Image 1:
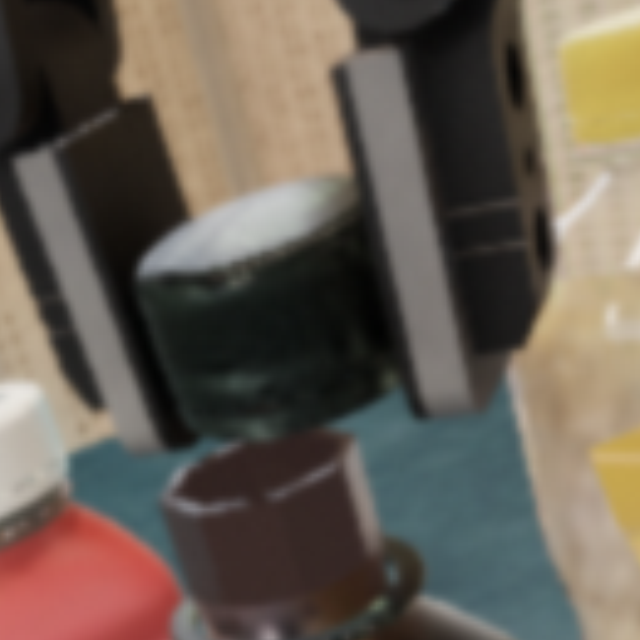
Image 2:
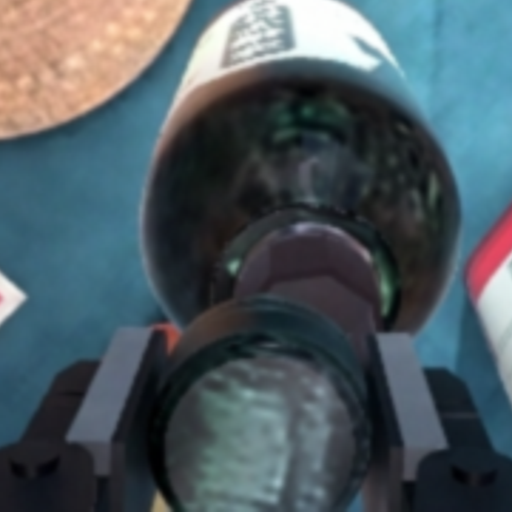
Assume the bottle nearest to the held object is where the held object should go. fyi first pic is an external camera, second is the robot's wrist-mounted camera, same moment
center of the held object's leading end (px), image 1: x=305, y=377
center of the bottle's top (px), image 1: x=256, y=466
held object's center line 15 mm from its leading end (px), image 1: x=265, y=254
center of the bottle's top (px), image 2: x=310, y=339
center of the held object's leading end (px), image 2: x=262, y=391
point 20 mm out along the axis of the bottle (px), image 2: x=316, y=406
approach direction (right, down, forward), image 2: [-0.05, -0.22, 0.97]
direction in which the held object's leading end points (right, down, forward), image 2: [-0.05, -0.10, 0.99]
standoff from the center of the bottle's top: 8 mm
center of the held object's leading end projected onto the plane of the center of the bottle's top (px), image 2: x=263, y=364
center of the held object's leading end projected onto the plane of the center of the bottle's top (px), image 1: x=323, y=444
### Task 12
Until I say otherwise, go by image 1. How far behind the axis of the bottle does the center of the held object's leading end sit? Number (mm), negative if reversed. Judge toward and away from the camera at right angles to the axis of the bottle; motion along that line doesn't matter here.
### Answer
+1
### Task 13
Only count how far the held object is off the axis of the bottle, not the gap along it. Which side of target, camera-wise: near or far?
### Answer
Far.
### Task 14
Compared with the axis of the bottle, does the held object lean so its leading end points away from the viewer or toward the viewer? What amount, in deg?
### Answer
away, 6 deg
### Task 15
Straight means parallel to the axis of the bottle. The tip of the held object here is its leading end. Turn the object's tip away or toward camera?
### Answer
toward
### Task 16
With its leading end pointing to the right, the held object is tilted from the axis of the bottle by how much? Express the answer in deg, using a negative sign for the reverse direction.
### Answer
+3
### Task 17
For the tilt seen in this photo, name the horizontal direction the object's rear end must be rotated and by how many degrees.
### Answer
Right, 3°
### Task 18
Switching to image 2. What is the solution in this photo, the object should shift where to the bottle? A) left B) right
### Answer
B
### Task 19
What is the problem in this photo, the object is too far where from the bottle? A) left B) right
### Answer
A
